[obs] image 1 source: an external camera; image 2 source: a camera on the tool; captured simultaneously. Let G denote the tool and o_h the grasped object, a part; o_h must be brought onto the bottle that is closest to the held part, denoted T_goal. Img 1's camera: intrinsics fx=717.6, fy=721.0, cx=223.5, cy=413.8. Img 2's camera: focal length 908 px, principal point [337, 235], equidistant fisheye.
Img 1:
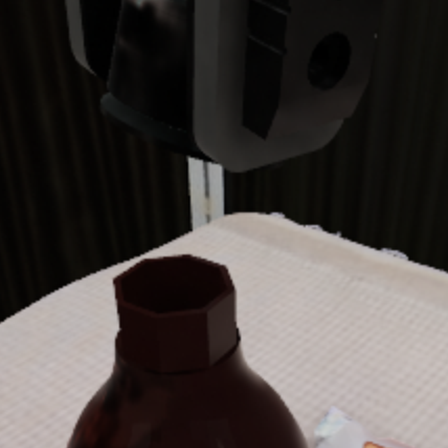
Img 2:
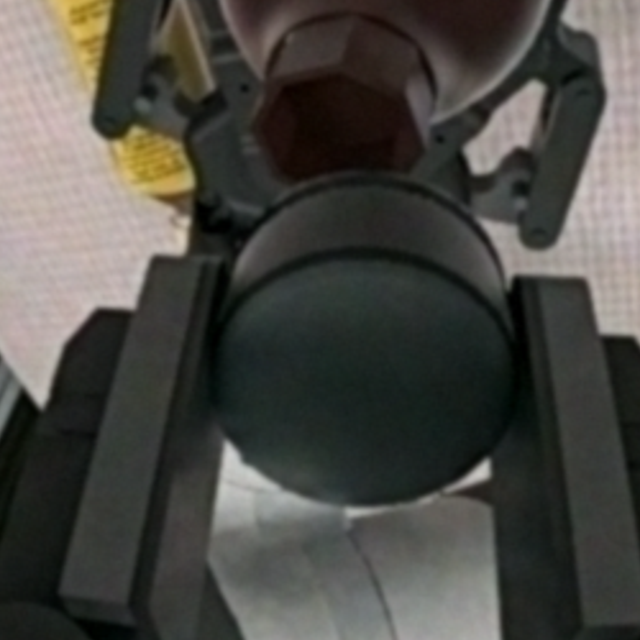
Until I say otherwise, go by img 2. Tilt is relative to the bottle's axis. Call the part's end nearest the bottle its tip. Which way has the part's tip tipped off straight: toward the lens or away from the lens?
Away from the lens, by 18°.

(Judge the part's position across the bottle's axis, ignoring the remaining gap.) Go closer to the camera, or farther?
Farther.

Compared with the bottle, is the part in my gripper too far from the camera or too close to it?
It's too close to the camera.

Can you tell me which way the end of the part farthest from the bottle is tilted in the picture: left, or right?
Right

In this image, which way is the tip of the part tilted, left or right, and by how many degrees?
Left, 2 degrees

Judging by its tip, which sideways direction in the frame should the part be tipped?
Right

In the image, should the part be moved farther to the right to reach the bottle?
No
